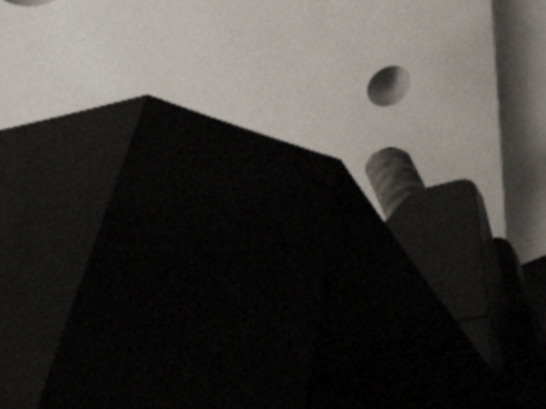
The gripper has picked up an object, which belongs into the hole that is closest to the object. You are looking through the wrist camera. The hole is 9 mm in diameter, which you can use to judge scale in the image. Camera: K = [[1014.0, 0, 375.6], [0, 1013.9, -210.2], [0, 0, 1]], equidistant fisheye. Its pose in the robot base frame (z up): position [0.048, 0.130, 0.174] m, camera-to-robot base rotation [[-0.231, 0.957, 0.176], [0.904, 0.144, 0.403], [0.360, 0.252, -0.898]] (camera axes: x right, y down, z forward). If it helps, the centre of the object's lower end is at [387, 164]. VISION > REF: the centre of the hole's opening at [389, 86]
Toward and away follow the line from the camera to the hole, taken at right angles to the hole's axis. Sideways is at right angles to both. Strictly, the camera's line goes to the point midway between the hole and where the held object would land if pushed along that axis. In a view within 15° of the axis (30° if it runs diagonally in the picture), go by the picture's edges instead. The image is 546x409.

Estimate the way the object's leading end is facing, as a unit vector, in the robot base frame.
[-0.06, 0.09, -0.99]
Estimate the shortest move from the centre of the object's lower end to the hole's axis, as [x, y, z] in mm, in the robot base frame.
[-1.1, 10.5, 0.0]
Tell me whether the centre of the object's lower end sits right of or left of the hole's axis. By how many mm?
8.4 mm left
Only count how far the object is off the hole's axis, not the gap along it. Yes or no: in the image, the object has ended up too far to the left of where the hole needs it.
Yes
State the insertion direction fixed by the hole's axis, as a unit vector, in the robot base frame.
[0.00, 0.00, -1.00]
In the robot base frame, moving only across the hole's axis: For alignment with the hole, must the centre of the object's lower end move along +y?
yes
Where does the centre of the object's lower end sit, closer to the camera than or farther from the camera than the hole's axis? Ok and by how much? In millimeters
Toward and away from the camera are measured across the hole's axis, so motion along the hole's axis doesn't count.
6.3 mm closer
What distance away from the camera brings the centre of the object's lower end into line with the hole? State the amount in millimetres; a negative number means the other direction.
+6.3
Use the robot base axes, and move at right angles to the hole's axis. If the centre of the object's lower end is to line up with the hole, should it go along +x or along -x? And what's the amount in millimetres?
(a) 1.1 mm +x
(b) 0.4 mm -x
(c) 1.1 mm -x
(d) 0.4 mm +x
c
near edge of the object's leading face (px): [377, 149]
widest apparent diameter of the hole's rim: 47 px
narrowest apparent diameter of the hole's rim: 36 px
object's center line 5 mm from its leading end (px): [396, 182]
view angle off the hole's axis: 38°
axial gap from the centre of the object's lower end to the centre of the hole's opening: 25.2 mm
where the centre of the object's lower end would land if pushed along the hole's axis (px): [338, 90]
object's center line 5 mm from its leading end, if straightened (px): [399, 181]
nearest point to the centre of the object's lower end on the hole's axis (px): [444, 158]
